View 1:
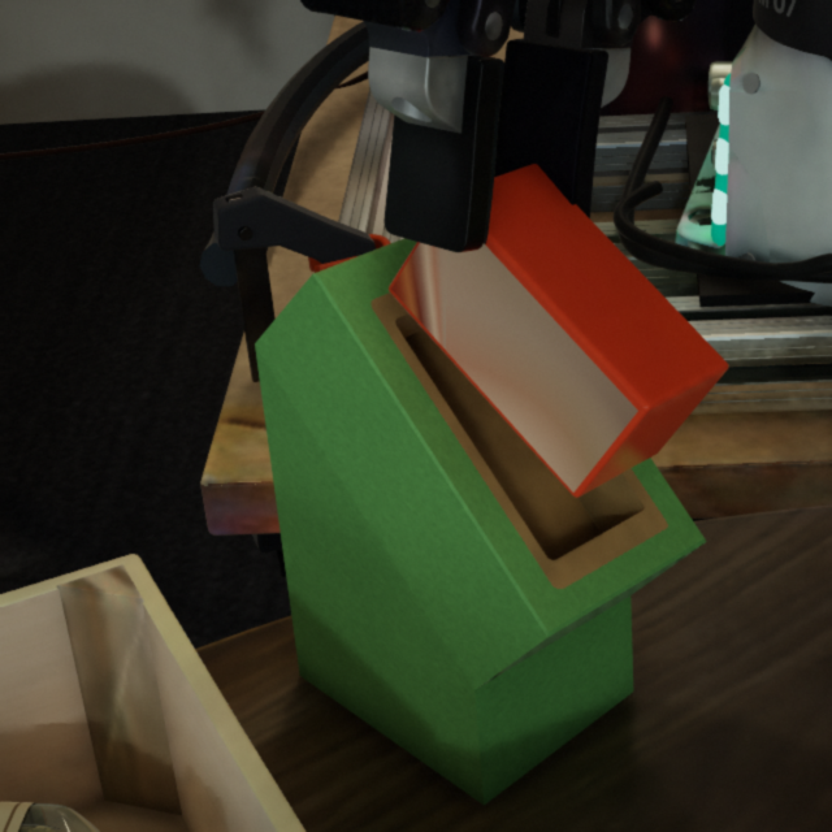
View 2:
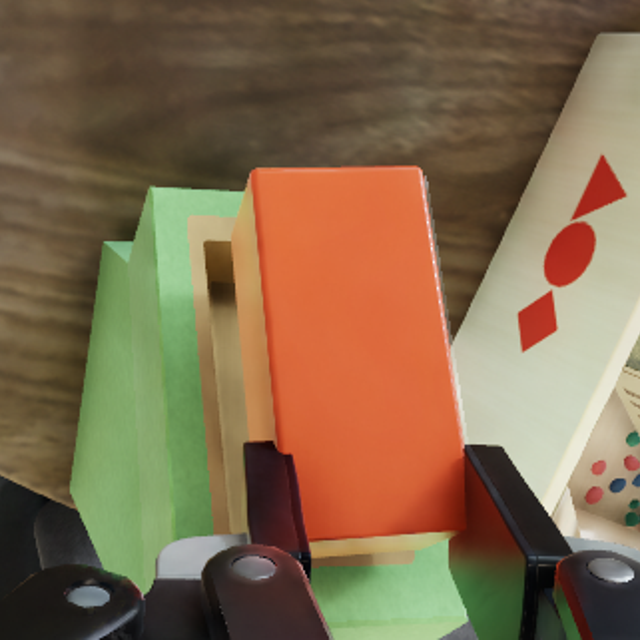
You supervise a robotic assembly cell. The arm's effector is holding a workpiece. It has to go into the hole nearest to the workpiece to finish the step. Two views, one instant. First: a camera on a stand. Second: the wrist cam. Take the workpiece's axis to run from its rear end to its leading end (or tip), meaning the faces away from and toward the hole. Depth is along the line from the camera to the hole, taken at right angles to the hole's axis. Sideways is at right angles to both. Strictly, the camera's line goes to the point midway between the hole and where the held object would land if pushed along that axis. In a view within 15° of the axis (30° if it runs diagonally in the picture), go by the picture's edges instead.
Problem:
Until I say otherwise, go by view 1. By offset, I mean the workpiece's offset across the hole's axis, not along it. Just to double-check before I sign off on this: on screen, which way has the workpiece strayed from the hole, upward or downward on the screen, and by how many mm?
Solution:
Upward, 6.4 mm
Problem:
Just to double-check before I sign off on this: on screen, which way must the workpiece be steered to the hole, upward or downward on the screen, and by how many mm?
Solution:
Downward, 6.4 mm
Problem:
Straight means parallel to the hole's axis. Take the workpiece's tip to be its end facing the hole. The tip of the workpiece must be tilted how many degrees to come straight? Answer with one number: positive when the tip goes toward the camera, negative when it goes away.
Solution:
-8°
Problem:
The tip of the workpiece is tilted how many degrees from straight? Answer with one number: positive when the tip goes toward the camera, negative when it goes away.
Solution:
+8°
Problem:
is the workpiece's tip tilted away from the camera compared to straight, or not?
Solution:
no
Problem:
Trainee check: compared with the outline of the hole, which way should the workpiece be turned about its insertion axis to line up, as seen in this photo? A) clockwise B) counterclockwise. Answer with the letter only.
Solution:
A
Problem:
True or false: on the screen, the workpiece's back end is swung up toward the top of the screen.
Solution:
True
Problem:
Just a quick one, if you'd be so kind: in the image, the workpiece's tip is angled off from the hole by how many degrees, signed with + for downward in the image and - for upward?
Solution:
+9°
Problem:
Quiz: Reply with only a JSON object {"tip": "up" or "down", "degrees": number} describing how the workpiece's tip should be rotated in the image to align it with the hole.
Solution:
{"tip": "up", "degrees": 9}
